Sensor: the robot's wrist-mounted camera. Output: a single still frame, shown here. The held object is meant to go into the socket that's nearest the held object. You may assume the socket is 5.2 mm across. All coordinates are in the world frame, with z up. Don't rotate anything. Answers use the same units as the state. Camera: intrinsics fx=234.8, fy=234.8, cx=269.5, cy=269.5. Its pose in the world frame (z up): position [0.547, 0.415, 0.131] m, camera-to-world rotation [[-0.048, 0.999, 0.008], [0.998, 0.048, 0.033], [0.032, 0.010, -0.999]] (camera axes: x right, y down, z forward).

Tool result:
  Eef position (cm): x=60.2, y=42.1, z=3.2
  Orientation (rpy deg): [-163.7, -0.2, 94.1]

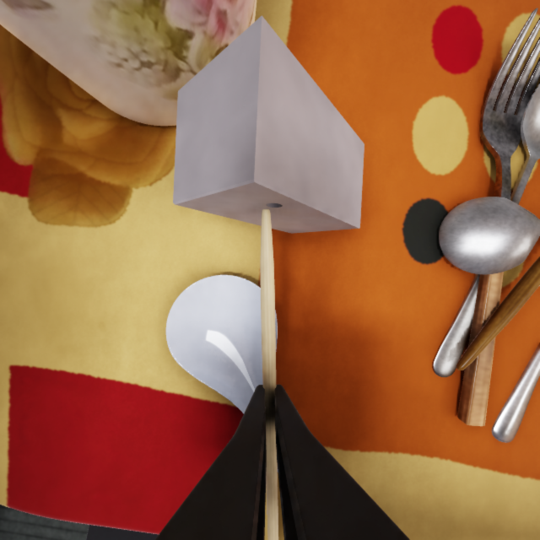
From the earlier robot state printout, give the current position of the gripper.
x=60.2, y=42.1, z=3.2

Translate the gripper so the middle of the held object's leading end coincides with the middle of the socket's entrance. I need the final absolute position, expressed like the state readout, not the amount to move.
x=60.1, y=42.4, z=3.4

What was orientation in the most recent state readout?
[-163.7, -0.2, 94.1]
